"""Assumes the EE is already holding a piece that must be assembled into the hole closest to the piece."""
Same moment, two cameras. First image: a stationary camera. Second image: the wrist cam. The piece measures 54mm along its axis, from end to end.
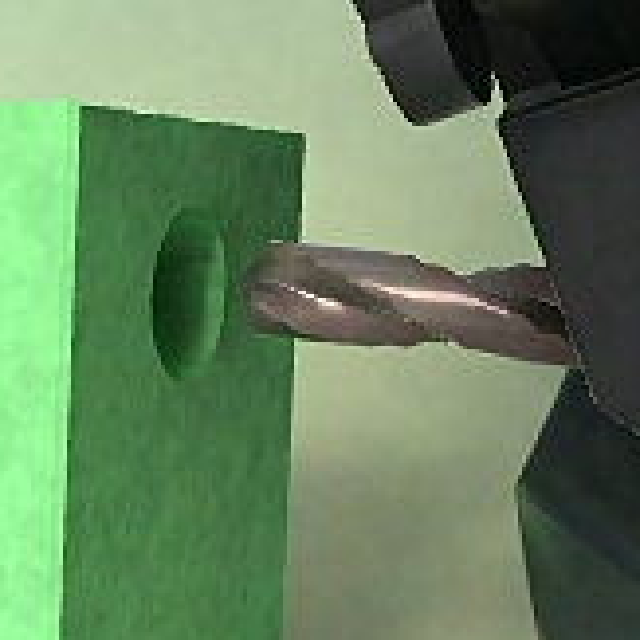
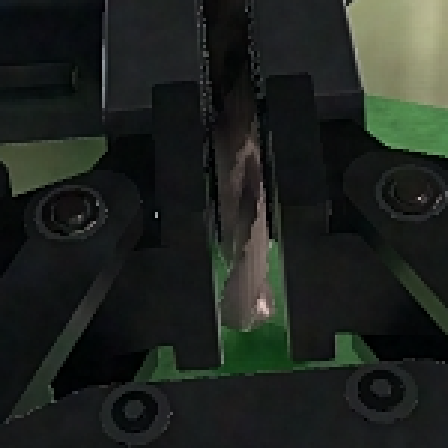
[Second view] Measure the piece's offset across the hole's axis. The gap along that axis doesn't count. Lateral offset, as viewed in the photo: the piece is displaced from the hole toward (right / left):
Left
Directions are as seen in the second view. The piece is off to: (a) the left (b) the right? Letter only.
a
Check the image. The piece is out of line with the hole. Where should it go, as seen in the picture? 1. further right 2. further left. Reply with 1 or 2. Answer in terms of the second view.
1
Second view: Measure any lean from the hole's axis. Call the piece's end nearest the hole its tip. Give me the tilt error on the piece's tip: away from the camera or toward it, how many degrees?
Toward the camera, 4°
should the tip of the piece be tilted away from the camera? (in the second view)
yes
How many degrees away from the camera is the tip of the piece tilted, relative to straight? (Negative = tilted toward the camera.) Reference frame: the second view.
-4°
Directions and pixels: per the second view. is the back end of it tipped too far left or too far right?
left
